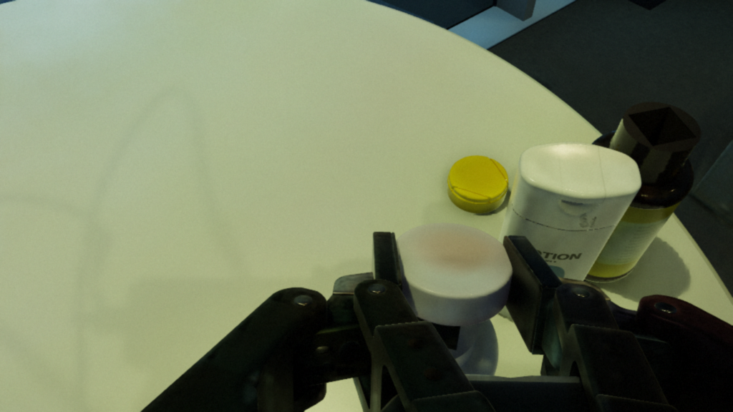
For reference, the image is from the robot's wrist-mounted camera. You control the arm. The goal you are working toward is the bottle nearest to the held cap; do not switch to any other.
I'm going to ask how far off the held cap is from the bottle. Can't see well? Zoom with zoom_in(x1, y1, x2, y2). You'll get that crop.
zoom_in(360, 182, 590, 412)
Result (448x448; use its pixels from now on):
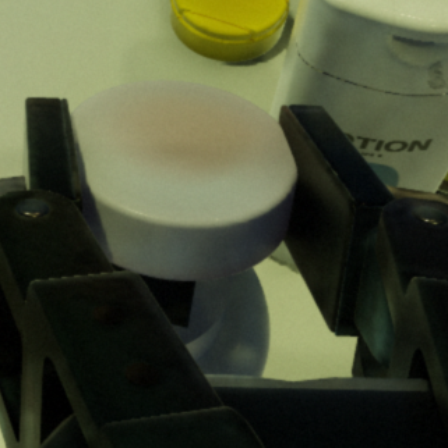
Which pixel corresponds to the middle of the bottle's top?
[143, 265]
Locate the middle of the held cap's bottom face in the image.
[171, 199]
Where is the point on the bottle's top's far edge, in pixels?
[153, 188]
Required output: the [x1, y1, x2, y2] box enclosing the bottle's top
[54, 187, 232, 352]
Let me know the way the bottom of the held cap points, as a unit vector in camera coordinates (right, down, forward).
[-0.01, 0.85, 0.53]
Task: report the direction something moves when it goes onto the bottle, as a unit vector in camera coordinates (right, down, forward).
[0.06, 0.61, 0.79]
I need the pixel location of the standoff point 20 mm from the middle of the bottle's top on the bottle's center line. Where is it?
[148, 218]
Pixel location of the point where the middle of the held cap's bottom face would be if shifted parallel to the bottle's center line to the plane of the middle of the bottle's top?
[161, 266]
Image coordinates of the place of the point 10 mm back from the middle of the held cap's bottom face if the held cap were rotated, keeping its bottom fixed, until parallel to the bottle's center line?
[175, 170]
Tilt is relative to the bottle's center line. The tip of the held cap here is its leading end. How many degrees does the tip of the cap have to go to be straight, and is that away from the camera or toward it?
21°, away from the camera
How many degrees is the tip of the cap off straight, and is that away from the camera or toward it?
21°, toward the camera
